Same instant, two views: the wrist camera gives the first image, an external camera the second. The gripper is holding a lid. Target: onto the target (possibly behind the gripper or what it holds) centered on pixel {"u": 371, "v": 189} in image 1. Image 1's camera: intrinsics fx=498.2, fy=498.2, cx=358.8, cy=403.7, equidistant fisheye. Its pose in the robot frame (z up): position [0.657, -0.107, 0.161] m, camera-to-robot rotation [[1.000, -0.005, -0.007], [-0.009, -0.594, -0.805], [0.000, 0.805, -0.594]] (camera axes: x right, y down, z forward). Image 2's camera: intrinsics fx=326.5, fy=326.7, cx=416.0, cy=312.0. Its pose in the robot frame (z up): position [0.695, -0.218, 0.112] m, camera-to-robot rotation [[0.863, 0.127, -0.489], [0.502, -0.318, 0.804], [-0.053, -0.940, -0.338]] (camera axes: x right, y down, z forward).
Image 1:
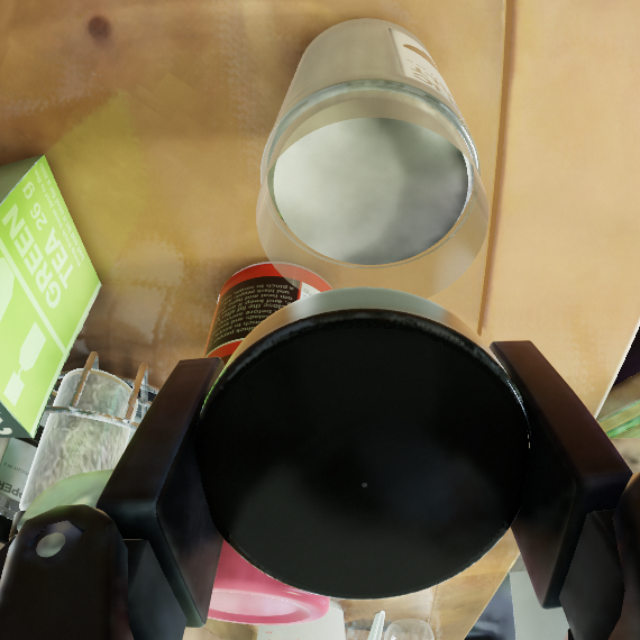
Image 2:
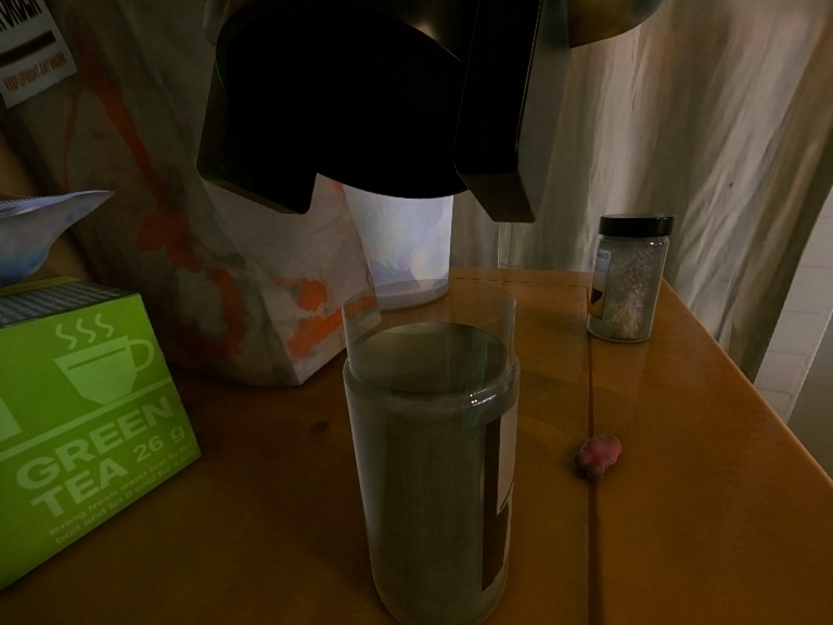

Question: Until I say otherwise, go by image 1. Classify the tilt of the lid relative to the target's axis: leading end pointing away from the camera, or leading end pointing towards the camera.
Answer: Away
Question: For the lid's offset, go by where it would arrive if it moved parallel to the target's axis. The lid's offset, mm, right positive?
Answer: -2 mm
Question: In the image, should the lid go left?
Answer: No
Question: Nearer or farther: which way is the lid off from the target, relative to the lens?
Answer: Farther
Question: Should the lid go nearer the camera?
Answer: Yes
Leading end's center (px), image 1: (362, 436)
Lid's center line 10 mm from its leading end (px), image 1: (364, 474)
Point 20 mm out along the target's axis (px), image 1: (373, 249)
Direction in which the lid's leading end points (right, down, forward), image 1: [-0.01, -0.43, 0.90]
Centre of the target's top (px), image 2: (429, 349)
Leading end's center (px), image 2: (367, 138)
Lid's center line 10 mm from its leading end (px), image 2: (380, 83)
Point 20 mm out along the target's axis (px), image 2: (426, 270)
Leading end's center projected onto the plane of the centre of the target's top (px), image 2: (389, 376)
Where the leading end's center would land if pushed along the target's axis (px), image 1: (361, 250)
